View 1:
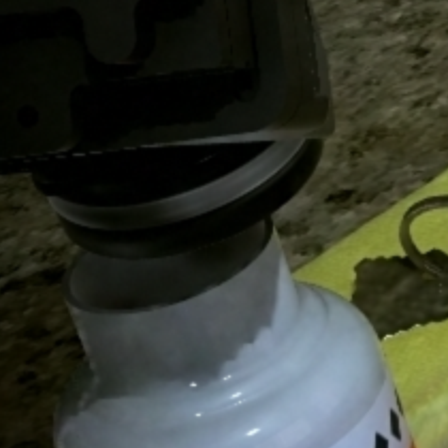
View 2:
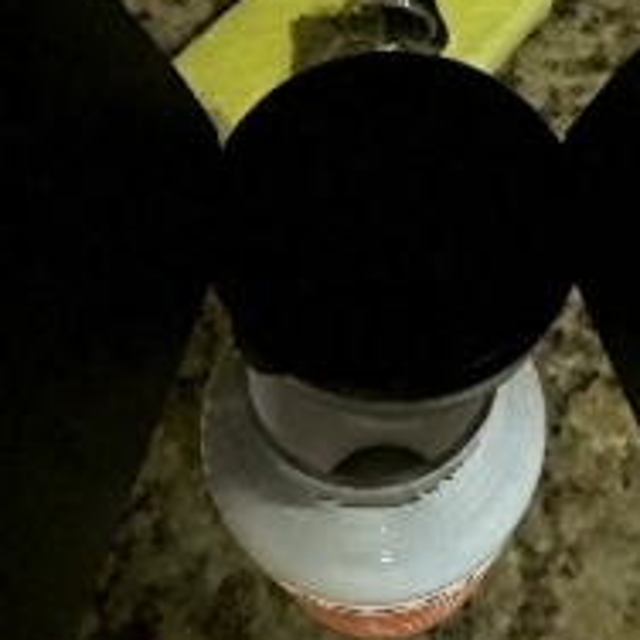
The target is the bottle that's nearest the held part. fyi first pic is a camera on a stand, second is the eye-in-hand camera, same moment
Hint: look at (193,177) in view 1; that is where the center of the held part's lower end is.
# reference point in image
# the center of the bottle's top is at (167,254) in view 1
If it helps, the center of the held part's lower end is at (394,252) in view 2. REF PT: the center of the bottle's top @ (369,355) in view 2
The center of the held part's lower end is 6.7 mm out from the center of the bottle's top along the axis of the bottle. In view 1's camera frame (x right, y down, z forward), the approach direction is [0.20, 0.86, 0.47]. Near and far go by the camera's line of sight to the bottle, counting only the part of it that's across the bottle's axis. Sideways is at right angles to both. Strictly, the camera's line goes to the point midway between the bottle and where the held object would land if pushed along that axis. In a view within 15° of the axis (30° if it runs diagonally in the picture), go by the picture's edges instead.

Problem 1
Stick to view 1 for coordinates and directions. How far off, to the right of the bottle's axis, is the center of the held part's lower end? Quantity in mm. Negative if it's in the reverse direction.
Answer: 7.2
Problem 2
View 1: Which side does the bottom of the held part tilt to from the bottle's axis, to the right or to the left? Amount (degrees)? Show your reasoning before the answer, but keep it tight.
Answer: Bottom at (193,177)
10 mm back along its center line: (170,121)
If it were straight, that would be at (172,118)
The difference has a component of 2.7 px to the left
At about 7.01 px/mm, that's 2.7 / 7.01 = 0.4 mm
Its top leans asin(0.4 / 10) = 2° that way, so its bottom points to the right
=> 2° right
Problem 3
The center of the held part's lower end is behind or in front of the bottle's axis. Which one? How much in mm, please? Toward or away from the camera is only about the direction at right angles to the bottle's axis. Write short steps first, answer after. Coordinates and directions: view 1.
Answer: View 1: bottom at (193,177), bottle at (167,254)
View 2: bottom at (394,252), bottle at (369,355)
Let g be the gap along the axis, d the offset away from view 1's camera, and s the offset to the right in view 1
s ≈ 7.2 mm
In view 1 it looks 9.5 mm out along the axis: 0.9 g + 0.44 d = 9.5
In view 2 it looks 11.8 mm out along the axis: 0.36 g + 0.88 d + 0.32 s = 11.8
Solving: g = 6.6 mm, d = 8.1 mm
=> 8.1 mm behind
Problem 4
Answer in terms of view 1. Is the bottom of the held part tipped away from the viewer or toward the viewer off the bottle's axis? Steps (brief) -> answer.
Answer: Bottom at (193,177)
10 mm back along its center line: (170,121)
If it were straight, that would be at (172,118)
The difference has a component of 2.8 px toward the viewer
At about 2.71 px/mm, that's 2.8 / 2.71 = 1.0 mm
Its top leans asin(1.0 / 10) = 6° that way, so its bottom points away from the viewer
=> away
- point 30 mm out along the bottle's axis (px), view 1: (100,73)
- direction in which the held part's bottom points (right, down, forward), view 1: [0.20, 0.80, 0.56]
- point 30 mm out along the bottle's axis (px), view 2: (359,233)
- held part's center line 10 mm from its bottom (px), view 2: (395,219)
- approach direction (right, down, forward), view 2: [-0.04, 0.50, 0.87]
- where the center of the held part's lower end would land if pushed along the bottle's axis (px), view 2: (395,277)
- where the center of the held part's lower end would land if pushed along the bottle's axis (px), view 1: (207,215)
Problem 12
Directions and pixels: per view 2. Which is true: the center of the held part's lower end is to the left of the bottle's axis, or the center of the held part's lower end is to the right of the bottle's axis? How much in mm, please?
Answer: 3.6 mm right
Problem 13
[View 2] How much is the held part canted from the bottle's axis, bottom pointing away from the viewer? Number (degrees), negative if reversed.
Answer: 6
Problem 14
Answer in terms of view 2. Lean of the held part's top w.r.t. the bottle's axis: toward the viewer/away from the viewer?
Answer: toward
